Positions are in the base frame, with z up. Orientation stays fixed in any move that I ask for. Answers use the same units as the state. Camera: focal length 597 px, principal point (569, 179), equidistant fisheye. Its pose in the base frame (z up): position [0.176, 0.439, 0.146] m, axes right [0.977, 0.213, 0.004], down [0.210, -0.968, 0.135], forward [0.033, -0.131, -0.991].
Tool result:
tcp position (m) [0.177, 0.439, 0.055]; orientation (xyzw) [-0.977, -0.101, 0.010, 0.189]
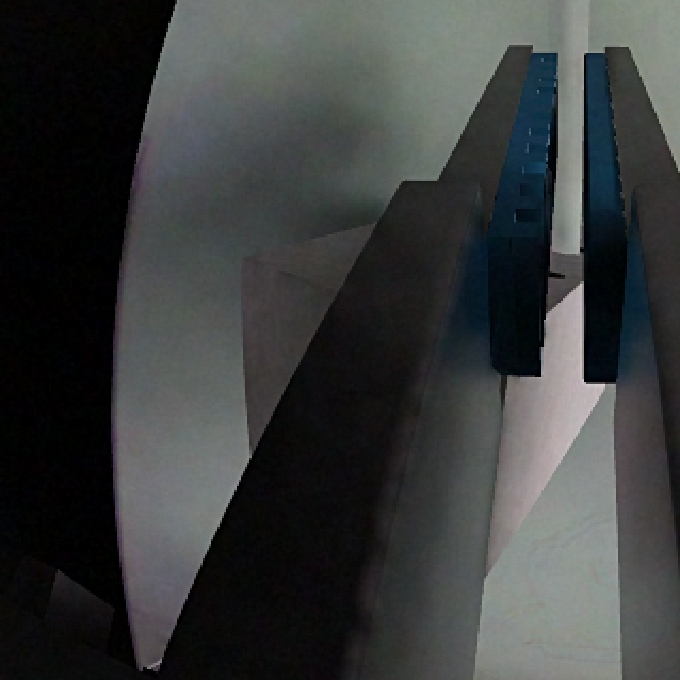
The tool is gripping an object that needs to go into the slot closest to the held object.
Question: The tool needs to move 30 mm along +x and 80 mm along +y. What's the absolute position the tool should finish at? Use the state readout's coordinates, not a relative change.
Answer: [0.207, 0.519, 0.055]

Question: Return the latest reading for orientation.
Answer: [-0.977, -0.101, 0.010, 0.189]

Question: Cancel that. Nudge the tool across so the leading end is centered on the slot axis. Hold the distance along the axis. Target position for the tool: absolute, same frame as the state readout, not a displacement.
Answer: [0.173, 0.439, 0.054]
